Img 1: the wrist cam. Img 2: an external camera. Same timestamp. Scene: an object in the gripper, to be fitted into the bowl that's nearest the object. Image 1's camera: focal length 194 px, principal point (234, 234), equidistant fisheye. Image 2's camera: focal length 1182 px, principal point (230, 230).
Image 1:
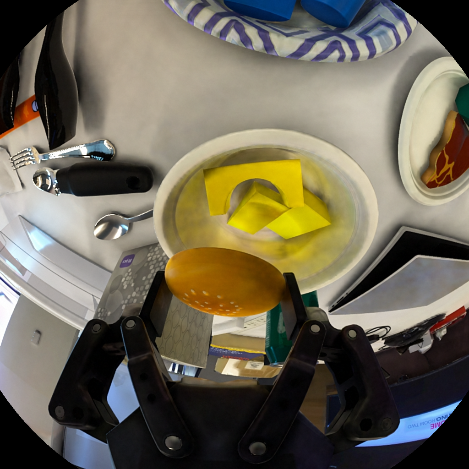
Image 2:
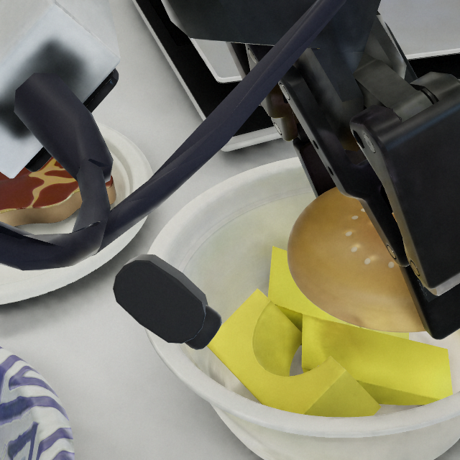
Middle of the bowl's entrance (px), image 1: (266, 247)
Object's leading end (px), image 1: (225, 280)
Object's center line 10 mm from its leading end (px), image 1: (223, 295)
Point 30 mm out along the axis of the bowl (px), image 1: (266, 287)
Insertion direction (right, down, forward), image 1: [0.10, -0.72, 0.68]
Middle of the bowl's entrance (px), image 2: (342, 274)
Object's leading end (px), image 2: (394, 261)
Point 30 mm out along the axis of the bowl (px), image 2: (341, 212)
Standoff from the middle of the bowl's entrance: 23 mm
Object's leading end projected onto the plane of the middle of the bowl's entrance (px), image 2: (393, 309)
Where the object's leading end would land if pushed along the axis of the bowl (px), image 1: (229, 252)
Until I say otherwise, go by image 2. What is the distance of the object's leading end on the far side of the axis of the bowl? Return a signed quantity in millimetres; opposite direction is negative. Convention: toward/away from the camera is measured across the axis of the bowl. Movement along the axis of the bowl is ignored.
-19
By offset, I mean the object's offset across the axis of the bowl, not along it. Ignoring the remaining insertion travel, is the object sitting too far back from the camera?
No.
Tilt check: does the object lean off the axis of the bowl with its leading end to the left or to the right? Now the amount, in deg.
4.4° left
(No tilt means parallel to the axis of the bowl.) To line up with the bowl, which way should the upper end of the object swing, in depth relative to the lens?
Toward the lens
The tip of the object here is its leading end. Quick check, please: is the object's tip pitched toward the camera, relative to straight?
Yes
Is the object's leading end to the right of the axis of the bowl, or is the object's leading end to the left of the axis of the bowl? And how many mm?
18 mm right
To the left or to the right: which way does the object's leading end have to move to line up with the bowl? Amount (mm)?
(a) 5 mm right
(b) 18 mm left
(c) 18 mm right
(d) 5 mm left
b
